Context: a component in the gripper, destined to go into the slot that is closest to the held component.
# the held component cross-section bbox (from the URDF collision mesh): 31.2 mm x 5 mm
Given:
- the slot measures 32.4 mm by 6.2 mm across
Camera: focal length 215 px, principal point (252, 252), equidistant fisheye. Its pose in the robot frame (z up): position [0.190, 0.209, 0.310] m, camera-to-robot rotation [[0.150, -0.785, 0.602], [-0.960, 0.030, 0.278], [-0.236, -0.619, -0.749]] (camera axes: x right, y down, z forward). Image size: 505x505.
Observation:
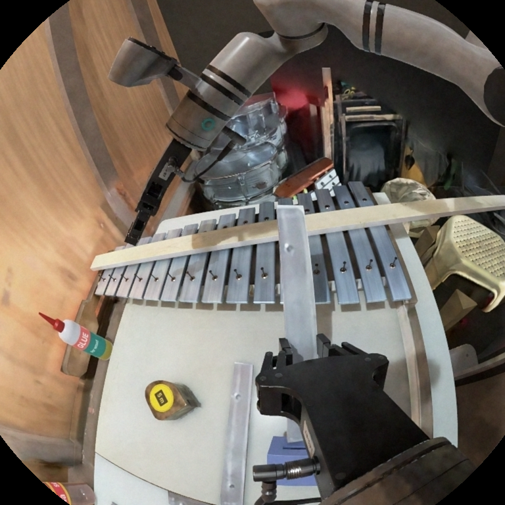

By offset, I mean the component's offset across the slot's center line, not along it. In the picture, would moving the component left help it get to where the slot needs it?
Yes
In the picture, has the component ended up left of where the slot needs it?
No
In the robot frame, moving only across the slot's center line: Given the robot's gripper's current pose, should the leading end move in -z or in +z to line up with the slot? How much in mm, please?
7.2 mm +z
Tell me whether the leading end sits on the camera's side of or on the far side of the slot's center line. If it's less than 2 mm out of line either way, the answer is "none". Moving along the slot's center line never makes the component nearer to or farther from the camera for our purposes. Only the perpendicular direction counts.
far side
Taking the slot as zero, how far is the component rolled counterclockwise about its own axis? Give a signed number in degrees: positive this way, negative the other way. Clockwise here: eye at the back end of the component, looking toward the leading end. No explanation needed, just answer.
16
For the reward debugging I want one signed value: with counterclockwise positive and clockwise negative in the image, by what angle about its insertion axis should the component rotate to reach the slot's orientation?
-16°
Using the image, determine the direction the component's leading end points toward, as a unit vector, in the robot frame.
[-0.90, -0.08, -0.43]
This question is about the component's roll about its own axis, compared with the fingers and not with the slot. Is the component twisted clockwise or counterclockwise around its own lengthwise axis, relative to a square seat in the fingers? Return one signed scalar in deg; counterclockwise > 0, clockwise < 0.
2
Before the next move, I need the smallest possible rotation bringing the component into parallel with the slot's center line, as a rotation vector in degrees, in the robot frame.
[0, 0, -1]
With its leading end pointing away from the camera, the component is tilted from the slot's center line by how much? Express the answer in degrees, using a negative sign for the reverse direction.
0
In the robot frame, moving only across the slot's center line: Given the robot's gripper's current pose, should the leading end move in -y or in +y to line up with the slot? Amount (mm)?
2.7 mm +y
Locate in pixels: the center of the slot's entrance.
(299, 447)
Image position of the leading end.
(302, 440)
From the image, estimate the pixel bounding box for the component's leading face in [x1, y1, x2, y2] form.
[287, 436, 318, 443]
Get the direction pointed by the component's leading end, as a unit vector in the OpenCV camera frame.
[0.05, 0.97, -0.24]
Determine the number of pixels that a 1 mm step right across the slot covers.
1.0
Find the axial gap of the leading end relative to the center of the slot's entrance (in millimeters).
4.5
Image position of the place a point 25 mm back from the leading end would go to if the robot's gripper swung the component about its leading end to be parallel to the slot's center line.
(303, 421)
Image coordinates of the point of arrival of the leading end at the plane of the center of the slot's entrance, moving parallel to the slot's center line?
(302, 443)
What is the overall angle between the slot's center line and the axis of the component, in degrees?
1
